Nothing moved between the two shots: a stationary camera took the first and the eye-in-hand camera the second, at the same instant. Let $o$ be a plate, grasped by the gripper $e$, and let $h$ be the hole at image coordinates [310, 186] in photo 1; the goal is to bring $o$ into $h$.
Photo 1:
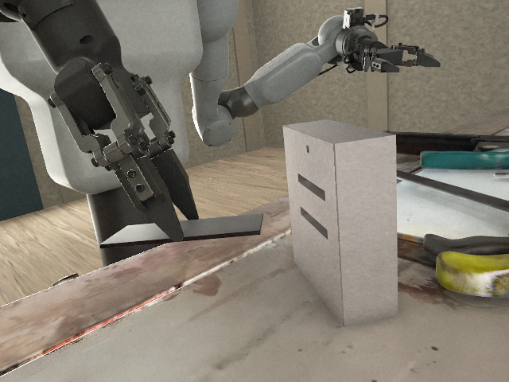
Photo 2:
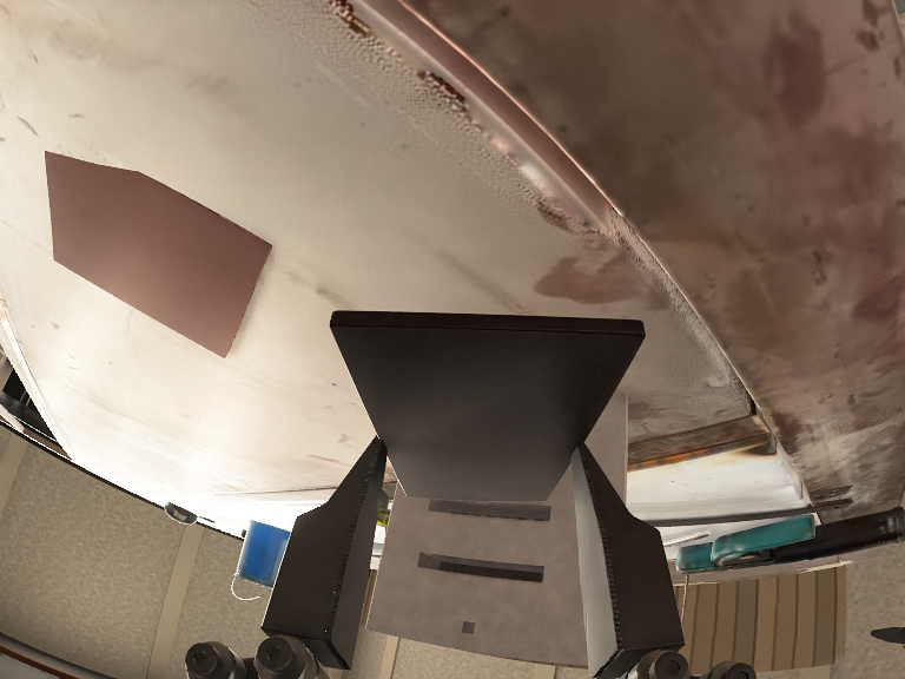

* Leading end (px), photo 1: [261, 223]
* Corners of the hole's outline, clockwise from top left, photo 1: [297, 173], [324, 191], [325, 201], [298, 182]
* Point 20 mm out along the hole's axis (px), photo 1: [283, 190]
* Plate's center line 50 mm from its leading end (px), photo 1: [193, 229]
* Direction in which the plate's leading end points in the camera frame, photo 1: [0.99, -0.10, -0.08]
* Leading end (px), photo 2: [476, 496]
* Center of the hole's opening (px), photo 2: [478, 567]
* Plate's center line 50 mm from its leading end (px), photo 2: [479, 451]
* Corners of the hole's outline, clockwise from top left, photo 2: [419, 551], [544, 566], [542, 582], [416, 566]
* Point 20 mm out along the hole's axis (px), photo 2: [466, 561]
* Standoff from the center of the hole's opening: 36.8 mm
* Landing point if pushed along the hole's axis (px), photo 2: [496, 518]
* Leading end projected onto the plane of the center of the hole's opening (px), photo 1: [310, 214]
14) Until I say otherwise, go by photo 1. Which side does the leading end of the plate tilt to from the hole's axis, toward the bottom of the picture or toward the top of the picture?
Down
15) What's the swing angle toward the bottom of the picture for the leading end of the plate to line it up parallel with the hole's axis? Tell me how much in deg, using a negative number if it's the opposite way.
-5
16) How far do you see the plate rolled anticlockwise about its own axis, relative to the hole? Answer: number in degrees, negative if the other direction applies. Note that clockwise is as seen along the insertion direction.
7
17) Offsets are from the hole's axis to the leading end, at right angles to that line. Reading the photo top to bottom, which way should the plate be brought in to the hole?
Toward the top
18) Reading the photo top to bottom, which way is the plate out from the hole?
Toward the bottom
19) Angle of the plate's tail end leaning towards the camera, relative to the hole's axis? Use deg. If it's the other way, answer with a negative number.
-15
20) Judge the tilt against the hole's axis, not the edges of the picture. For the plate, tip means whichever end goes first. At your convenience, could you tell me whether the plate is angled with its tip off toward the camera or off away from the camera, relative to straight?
Toward
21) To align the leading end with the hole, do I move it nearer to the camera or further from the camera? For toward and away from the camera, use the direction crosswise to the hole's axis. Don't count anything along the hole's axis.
Nearer
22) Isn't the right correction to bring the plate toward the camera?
Yes
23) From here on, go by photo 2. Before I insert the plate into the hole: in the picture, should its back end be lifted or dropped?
Lifted
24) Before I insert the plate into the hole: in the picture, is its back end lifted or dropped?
Dropped
